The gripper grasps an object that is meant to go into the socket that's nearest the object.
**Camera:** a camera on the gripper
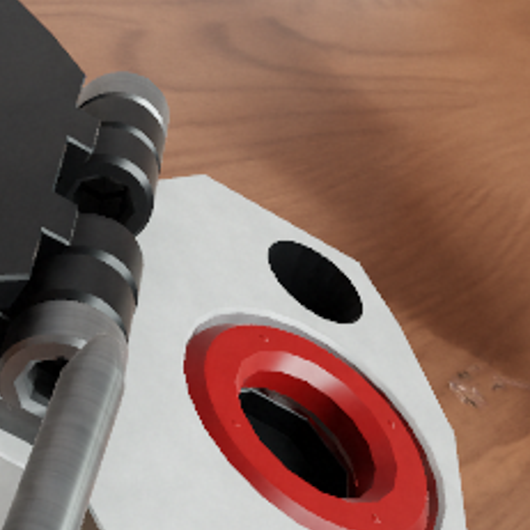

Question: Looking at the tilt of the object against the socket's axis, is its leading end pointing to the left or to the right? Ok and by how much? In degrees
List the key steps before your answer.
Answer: Leading end at (106, 340)
20 mm back along its center line: (53, 494)
If it were straight, that would be at (77, 487)
The difference has a component of 22.1 px to the left
At about 12.22 px/mm, that's 22.1 / 12.22 = 1.8 mm
Its rear end leans asin(1.8 / 20) = 5° that way, so its leading end points to the right
Answer: right, 5 degrees
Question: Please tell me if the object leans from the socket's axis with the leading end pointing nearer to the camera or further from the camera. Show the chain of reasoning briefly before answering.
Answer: Leading end at (106, 340)
20 mm back along its center line: (53, 494)
If it were straight, that would be at (77, 487)
The difference has a component of 13.5 px further from the camera
At about 8.59 px/mm, that's 13.5 / 8.59 = 1.6 mm
Its rear end leans asin(1.6 / 20) = 5° that way, so its leading end points nearer to the camera
Answer: nearer
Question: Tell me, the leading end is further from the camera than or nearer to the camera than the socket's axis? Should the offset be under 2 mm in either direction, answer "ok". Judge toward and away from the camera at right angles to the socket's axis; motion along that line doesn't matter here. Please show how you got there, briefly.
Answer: Leading end at (106, 340), socket at (98, 205)
Gap along the axis ≈ 38.3 mm
Pushed straight in, it lands at (146, 140)
Its miss has a component of 71.7 px nearer to the camera
Scale that way ≈ 7.72 px/mm
Offset = 71.7 / 7.72 = 9.3 mm
Answer: nearer
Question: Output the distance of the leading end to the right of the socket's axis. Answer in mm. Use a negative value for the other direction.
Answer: +3.9
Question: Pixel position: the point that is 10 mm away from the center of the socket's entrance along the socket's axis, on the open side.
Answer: (87, 250)
